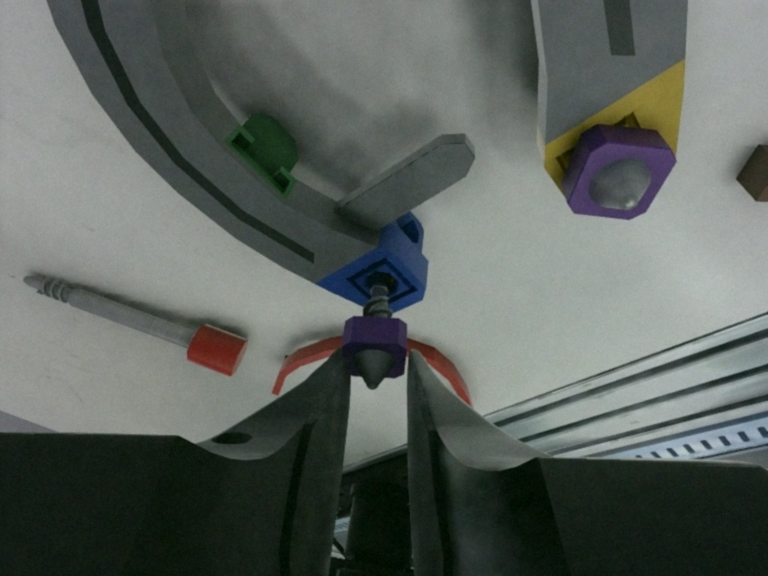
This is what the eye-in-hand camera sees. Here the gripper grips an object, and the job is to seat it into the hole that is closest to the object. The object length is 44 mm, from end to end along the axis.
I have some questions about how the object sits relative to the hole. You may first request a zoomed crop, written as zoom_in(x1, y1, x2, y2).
zoom_in(330, 270, 430, 370)
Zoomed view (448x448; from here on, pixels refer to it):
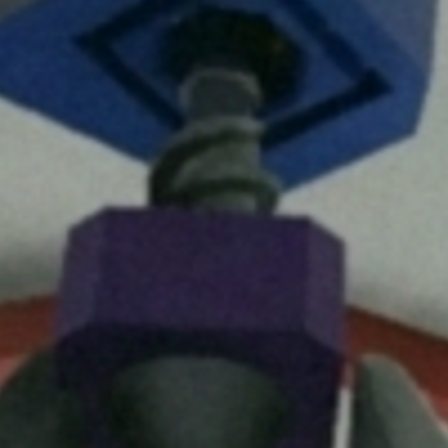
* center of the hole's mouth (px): (229, 65)
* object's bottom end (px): (222, 72)
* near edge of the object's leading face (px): (226, 48)
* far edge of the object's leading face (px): (217, 96)
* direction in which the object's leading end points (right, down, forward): [0.05, -0.74, 0.68]
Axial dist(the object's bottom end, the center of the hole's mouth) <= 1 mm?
yes
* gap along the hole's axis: 0.5 mm
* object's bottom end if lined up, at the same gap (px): (228, 69)
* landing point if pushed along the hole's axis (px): (222, 69)
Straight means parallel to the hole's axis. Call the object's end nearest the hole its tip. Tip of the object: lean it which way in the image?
Right
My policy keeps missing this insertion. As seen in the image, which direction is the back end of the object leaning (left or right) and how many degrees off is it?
Right, 5 degrees
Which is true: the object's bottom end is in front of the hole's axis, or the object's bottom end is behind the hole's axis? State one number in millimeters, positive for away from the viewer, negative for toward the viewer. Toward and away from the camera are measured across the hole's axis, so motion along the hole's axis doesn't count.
0.6
